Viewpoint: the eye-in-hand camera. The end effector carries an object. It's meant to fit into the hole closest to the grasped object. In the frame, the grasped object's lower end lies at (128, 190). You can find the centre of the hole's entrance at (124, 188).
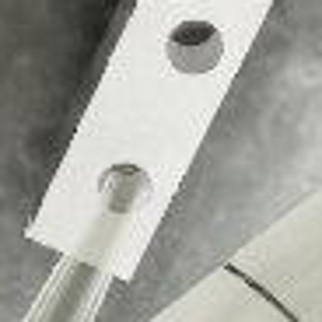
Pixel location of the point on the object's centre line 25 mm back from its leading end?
(110, 223)

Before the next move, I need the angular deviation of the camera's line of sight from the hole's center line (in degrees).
20.2

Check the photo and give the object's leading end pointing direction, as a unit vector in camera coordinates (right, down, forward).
[0.29, -0.21, 0.93]

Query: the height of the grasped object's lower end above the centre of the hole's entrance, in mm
5.6

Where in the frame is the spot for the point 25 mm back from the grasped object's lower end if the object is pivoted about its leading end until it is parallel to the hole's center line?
(126, 233)

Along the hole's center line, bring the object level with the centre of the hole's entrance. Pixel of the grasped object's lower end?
(128, 181)

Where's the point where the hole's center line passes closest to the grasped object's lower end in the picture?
(123, 197)

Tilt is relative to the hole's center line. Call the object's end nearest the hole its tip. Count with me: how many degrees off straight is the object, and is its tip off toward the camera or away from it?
4.1 degrees, away from the camera.

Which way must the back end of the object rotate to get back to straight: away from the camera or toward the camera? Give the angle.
Away from the camera, 4.1°

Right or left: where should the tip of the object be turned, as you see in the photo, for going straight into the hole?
left

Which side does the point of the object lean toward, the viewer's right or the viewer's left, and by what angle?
The viewer's right, 7.4°
